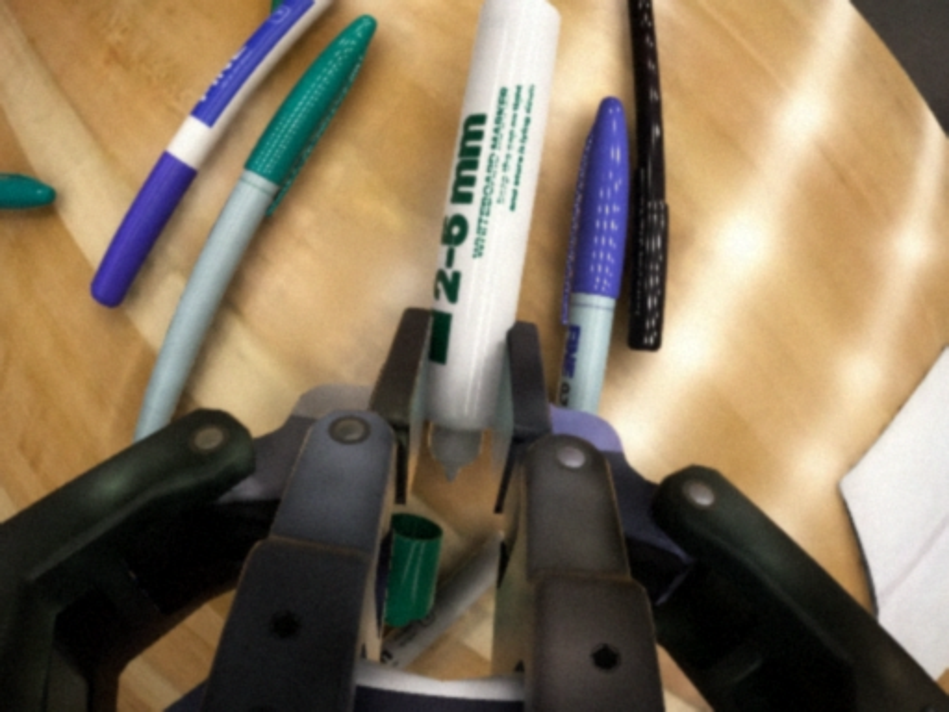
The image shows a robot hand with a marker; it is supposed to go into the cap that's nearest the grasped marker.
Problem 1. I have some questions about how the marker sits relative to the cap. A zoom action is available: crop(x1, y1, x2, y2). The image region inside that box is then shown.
crop(240, 330, 540, 630)
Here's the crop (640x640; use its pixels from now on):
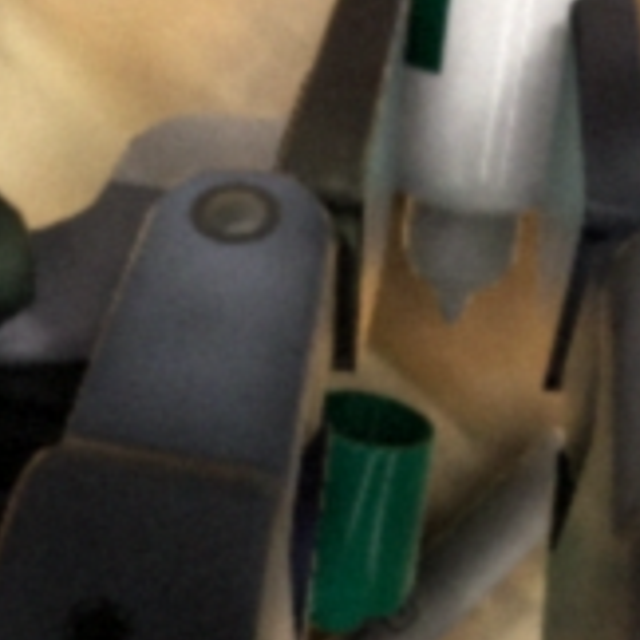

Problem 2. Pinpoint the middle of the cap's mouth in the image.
(370, 418)

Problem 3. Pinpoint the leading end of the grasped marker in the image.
(449, 322)

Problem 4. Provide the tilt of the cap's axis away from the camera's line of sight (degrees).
65

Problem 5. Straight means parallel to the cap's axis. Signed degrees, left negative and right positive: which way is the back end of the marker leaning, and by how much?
-5°

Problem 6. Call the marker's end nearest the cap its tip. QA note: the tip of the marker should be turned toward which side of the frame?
Left

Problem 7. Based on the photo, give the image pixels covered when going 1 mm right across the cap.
8.8

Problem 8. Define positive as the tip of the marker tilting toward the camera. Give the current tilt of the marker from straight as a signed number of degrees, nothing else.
-8

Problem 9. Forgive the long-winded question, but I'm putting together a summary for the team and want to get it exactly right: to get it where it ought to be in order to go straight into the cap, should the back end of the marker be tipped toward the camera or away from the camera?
Away

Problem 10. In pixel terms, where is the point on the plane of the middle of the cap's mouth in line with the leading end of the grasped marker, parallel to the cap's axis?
(418, 443)

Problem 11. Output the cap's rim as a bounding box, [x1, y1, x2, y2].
[310, 391, 430, 448]

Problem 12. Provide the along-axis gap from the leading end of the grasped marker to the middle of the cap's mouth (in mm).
14.9

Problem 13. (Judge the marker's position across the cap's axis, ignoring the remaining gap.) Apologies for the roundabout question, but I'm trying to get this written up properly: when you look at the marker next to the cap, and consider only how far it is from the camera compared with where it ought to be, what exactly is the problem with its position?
It's too close to the camera

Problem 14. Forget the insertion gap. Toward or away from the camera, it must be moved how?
Away from the camera

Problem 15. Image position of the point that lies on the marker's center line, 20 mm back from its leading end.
(476, 145)

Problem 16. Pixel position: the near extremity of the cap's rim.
(362, 444)
